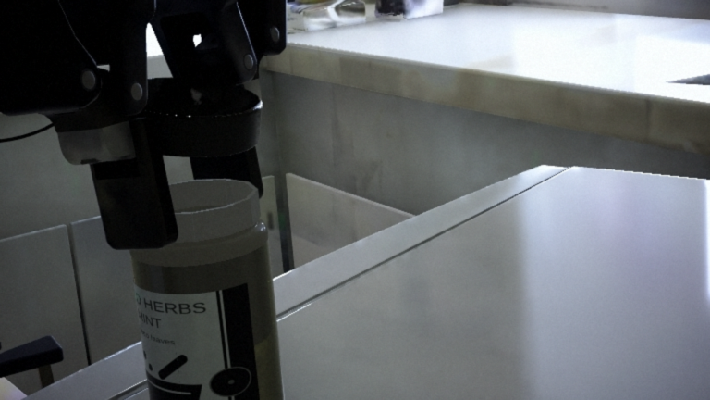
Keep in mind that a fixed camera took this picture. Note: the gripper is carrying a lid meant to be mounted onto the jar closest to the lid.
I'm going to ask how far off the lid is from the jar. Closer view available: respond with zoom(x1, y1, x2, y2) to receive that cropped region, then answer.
zoom(30, 0, 310, 280)
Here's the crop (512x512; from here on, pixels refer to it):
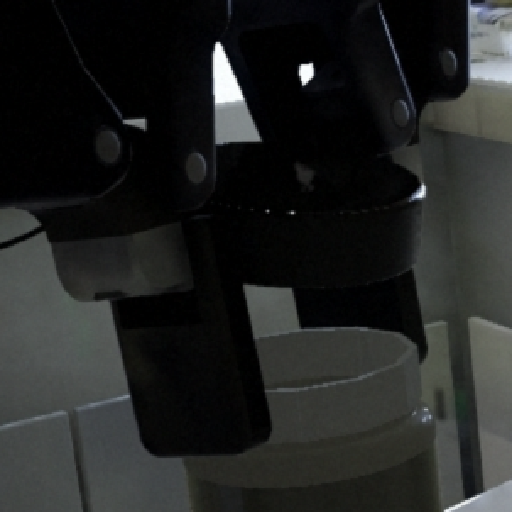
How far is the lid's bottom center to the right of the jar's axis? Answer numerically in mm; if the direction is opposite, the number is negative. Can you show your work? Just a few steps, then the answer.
Bottom at [284, 245], jar at [300, 358]
Gap along the axis ≈ 19.1 mm
Pushed straight on, it lands at [297, 358]
Its miss has a component of 2.7 px left
Scale that way ≈ 6.1 px/mm
Offset = 2.7 / 6.1 = 0.4 mm
So: -0.4
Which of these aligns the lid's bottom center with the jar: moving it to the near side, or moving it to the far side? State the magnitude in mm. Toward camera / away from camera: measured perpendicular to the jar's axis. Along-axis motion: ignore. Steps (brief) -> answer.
Bottom at [284, 245], jar at [300, 358]
Gap along the axis ≈ 19.1 mm
Pushed straight on, it lands at [297, 358]
Its miss has a component of 0.1 px to the far side
Scale that way ≈ 1.56 px/mm
Offset = 0.1 / 1.56 = 0.1 mm
So: near side, 0.1 mm
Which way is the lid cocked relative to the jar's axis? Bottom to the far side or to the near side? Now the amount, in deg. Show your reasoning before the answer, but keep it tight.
Bottom at [284, 245]
10 mm back along its center line: [286, 186]
If it were straight, that would be at [276, 184]
The difference has a component of 1.0 px to the near side
At about 1.1 px/mm, that's 1.0 / 1.1 = 0.9 mm
Its top leans asin(0.9 / 10) = 5° that way, so its bottom points to the far side
So: far side, 5°
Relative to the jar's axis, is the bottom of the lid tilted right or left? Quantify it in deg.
left, 9°
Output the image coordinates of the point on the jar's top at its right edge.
[416, 344]
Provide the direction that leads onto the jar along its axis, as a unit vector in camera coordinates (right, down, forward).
[0.07, 0.96, 0.28]
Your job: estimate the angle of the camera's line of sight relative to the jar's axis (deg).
75°
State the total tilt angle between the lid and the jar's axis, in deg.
11°
